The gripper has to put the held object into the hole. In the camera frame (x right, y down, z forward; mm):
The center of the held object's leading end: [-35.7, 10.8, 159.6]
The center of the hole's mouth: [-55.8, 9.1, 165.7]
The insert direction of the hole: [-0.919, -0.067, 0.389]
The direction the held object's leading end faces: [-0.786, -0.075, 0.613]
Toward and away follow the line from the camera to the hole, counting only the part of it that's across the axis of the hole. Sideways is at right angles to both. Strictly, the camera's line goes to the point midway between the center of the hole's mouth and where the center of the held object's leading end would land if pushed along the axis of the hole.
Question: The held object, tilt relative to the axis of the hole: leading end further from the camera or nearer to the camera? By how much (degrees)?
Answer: 15° further
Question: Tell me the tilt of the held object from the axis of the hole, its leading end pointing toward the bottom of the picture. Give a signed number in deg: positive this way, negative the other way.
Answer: -3
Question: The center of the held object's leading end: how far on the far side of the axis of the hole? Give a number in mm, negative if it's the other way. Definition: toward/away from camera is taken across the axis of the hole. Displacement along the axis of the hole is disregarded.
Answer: 2.3
